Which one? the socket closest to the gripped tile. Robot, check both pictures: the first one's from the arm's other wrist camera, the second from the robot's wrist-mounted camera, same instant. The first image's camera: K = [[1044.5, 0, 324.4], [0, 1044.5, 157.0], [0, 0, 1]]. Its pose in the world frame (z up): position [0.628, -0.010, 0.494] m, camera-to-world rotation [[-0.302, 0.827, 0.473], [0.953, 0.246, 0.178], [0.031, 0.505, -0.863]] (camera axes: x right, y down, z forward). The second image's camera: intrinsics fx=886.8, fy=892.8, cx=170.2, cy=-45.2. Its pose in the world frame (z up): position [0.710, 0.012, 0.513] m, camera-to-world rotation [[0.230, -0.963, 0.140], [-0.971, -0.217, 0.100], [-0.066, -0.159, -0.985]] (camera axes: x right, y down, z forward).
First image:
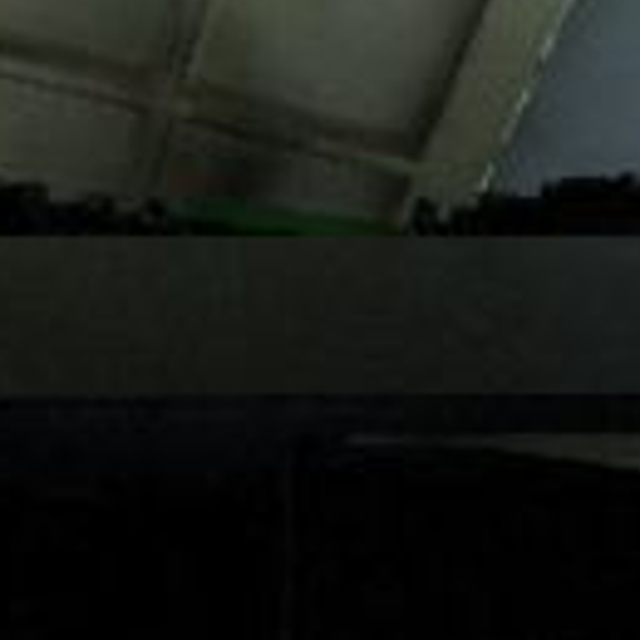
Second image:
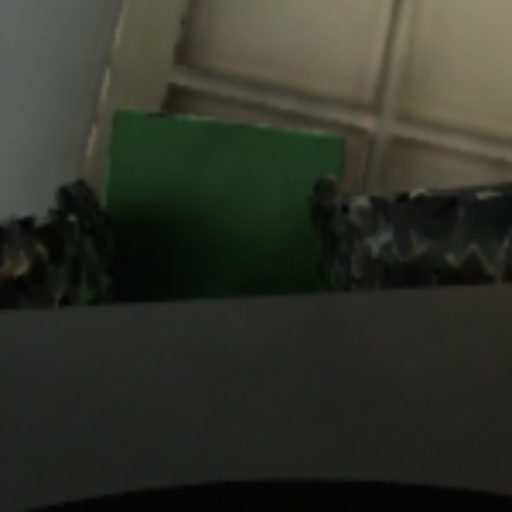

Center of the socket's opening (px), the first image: (260, 249)
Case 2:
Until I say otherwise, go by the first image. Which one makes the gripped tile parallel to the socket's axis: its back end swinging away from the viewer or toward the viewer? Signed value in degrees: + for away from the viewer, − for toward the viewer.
+1
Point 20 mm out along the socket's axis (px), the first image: (256, 366)
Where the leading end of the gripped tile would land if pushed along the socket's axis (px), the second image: (217, 220)
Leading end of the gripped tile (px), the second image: (216, 235)
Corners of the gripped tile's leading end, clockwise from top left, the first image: (184, 190), (443, 229), (385, 420), (153, 390)
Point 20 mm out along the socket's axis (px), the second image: (248, 233)
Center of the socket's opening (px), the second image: (245, 210)
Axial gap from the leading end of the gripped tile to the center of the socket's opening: 13.1 mm
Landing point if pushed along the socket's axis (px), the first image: (291, 241)
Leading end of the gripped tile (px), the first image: (292, 313)
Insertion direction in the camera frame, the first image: [-0.03, -0.50, 0.86]
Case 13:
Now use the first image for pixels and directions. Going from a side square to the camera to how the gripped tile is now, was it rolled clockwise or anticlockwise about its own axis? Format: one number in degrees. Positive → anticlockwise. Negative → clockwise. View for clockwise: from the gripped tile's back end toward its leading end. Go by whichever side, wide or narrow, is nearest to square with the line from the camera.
-10
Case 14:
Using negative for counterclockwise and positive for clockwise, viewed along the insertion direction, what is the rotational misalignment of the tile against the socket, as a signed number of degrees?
-6°
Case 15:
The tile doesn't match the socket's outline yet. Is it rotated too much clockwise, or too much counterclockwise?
It's rotated too much counterclockwise.
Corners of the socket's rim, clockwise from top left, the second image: (165, 79), (373, 128), (329, 349), (116, 293)
